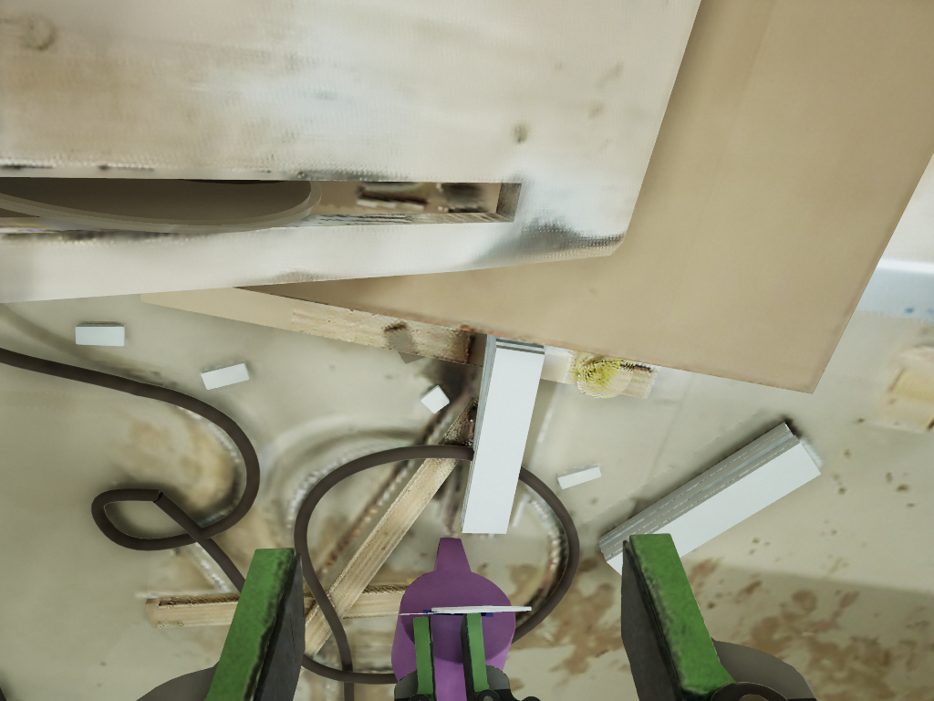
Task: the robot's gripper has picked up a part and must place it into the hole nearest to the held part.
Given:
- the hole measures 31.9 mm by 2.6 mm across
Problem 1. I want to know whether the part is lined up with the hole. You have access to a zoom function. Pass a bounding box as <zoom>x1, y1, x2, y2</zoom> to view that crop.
<zoom>320, 390, 610, 680</zoom>
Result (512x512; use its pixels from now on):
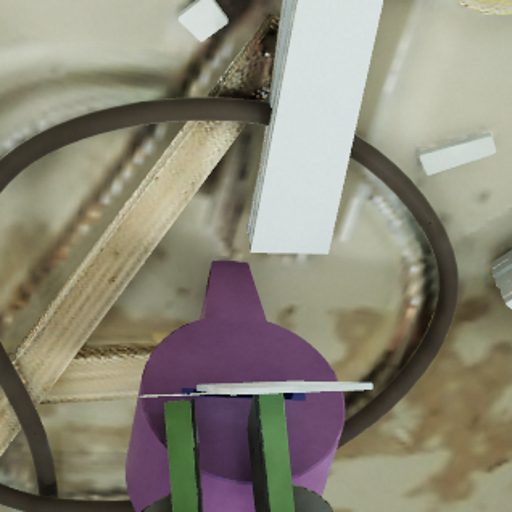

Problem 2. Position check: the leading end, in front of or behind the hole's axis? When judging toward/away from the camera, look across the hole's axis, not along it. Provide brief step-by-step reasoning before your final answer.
Leading end at (245, 386), hole at (243, 394)
Gap along the axis ≈ 1.8 mm
Pushed straight in, it lands at (244, 389)
Its miss has a component of 4.5 px away from the viewer
Scale that way ≈ 2.54 px/mm
Offset = 4.5 / 2.54 = 1.8 mm
Answer: Behind

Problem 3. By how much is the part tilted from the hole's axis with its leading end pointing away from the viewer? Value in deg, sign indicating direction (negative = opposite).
40

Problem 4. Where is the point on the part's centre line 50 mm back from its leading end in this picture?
(262, 387)

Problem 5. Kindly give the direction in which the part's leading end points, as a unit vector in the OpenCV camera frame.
[-0.10, 0.29, 0.95]
